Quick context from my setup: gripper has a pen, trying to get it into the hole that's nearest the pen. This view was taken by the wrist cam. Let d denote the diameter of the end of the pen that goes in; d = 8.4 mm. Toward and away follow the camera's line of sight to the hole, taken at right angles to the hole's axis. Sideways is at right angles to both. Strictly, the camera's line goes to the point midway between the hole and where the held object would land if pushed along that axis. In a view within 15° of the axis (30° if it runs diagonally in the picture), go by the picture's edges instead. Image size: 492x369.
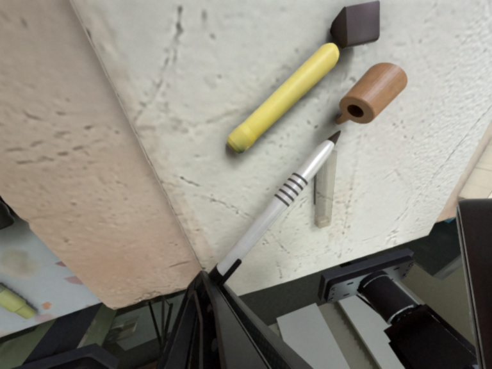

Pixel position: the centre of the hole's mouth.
[355, 111]
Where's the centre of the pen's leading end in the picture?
[340, 130]
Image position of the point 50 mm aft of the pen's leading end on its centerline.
[285, 196]
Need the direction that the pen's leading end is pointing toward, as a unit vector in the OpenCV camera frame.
[0.65, -0.76, 0.00]
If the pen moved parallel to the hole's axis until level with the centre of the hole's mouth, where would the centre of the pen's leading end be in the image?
[357, 113]
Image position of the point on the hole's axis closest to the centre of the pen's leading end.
[338, 128]
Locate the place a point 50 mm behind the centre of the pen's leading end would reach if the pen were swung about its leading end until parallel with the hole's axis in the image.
[280, 193]
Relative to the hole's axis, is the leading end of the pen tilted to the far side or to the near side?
Far side
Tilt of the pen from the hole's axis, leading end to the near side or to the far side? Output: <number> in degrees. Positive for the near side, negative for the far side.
-11
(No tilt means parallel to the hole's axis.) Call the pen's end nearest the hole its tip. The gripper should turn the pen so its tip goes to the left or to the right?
So the tip goes to the right.
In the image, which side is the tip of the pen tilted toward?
Left
